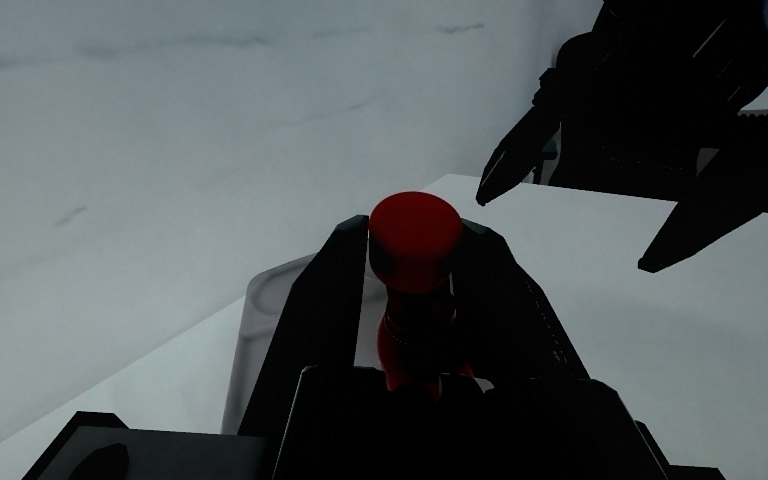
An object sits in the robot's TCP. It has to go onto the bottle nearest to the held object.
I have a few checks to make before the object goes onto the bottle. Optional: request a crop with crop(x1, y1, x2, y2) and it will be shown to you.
crop(330, 180, 490, 340)
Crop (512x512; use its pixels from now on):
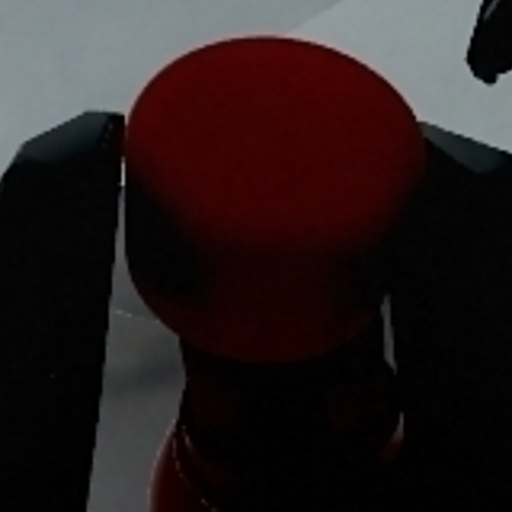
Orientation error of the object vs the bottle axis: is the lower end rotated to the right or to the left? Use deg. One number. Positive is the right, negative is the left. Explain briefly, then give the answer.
Lower end at (257, 248)
20 mm back along its center line: (277, 126)
If it were straight, that would be at (237, 91)
The difference has a component of 34.8 px to the right
At about 9.92 px/mm, that's 34.8 / 9.92 = 3.5 mm
Its top leans asin(3.5 / 20) = 10° that way, so its lower end points to the left
Answer: -10
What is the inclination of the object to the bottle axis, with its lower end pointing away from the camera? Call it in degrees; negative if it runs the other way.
18
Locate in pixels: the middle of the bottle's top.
(279, 302)
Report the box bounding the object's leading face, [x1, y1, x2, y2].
[125, 152, 389, 365]
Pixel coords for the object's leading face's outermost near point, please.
(262, 365)
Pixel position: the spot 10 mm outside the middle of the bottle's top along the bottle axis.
(271, 232)
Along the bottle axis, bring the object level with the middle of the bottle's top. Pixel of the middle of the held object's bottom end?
(264, 301)
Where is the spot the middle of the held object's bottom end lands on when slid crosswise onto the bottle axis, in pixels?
(272, 249)
